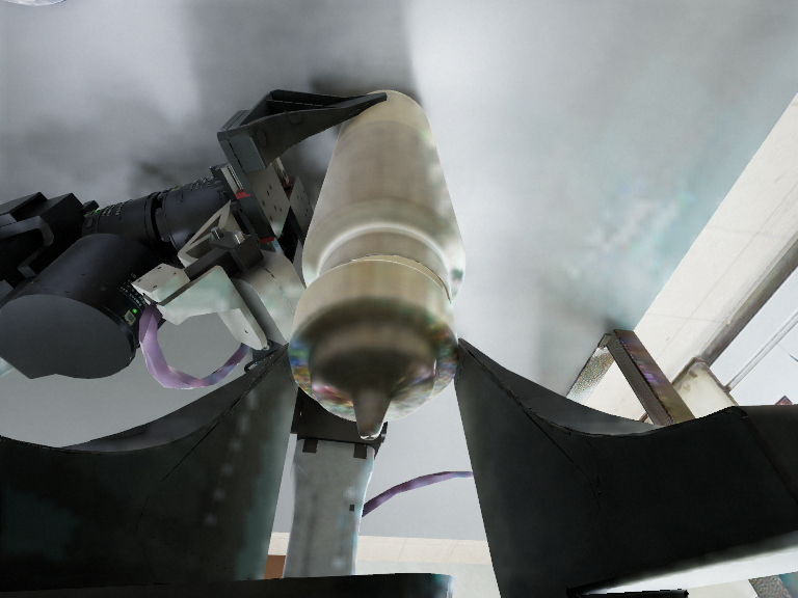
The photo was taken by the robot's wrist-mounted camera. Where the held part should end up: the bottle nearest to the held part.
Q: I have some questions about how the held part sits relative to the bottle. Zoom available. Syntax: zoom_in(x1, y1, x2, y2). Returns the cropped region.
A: zoom_in(230, 220, 500, 490)
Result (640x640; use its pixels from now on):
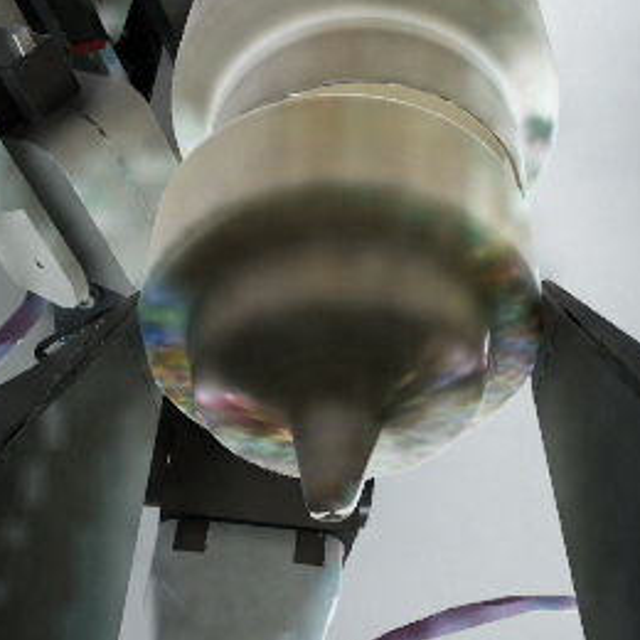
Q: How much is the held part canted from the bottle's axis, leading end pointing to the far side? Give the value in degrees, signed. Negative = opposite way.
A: 0
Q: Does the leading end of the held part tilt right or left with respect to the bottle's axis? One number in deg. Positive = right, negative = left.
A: -1
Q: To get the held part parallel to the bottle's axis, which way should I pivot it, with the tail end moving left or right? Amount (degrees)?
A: 1° left
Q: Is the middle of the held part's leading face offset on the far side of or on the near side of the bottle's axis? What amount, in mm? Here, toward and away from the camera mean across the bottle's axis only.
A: 3 mm to the far side
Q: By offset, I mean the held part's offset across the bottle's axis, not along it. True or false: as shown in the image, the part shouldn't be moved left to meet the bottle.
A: True
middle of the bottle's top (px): [365, 215]
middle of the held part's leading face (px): [344, 246]
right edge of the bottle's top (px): [528, 219]
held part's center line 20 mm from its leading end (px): [343, 340]
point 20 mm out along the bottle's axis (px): [364, 304]
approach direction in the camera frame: [-0.02, -0.62, 0.78]
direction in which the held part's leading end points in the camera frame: [-0.04, -0.63, 0.78]
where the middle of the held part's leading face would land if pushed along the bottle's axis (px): [345, 227]
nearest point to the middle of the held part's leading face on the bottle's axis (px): [364, 234]
